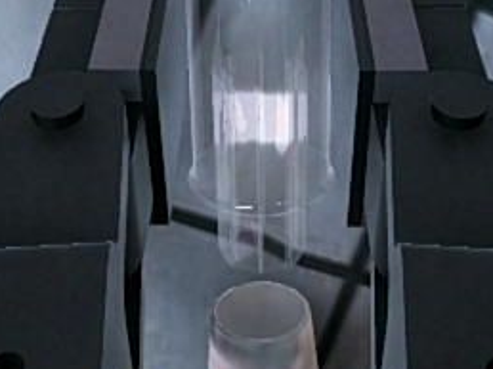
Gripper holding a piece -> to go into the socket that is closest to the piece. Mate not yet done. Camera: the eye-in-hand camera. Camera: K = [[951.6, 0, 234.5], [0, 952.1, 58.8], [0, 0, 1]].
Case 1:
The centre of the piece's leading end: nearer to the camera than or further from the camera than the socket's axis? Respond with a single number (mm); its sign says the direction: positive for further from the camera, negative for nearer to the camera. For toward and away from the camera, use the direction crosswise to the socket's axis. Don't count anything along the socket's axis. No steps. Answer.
3.5
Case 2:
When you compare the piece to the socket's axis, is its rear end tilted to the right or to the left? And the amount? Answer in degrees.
1 deg right
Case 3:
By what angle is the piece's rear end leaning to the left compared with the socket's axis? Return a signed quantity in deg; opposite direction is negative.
-1
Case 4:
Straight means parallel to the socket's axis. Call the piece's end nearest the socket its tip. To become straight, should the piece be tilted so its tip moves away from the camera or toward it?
It should be tilted so its tip moves toward the camera.
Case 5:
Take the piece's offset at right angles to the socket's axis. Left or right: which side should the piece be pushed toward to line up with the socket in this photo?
left
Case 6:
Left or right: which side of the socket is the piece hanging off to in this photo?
right
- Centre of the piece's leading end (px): (262, 247)
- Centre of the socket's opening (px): (260, 309)
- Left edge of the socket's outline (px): (215, 311)
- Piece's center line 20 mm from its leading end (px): (260, 129)
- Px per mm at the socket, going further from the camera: 4.2
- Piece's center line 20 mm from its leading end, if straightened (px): (256, 127)
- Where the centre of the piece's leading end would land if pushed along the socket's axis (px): (264, 295)
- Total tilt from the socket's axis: 2 deg
